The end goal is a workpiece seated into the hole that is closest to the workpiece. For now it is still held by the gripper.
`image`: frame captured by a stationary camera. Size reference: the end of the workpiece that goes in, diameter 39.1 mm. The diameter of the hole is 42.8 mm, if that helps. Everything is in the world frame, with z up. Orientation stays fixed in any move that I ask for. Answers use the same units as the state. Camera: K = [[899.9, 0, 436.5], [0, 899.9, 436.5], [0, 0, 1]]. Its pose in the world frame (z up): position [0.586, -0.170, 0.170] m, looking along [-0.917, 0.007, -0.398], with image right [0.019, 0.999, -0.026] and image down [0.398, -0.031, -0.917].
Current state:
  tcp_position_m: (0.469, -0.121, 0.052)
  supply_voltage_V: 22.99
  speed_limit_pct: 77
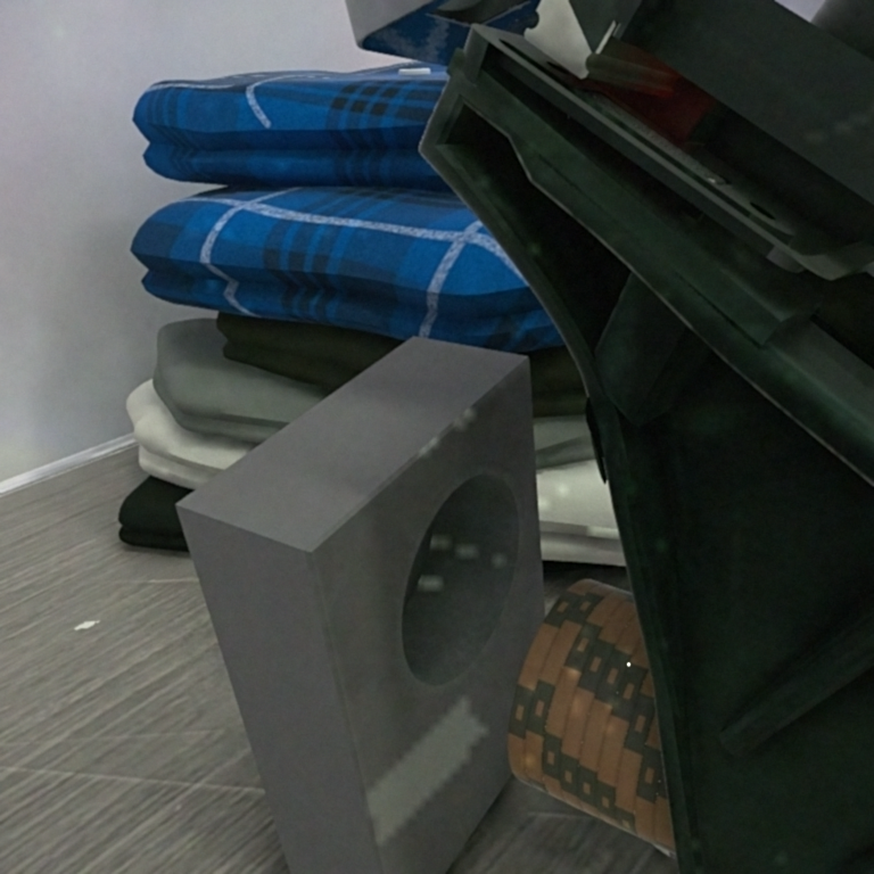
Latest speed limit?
77%
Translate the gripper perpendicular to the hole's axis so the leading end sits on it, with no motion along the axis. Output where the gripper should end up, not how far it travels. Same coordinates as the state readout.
(0.467, -0.120, 0.065)
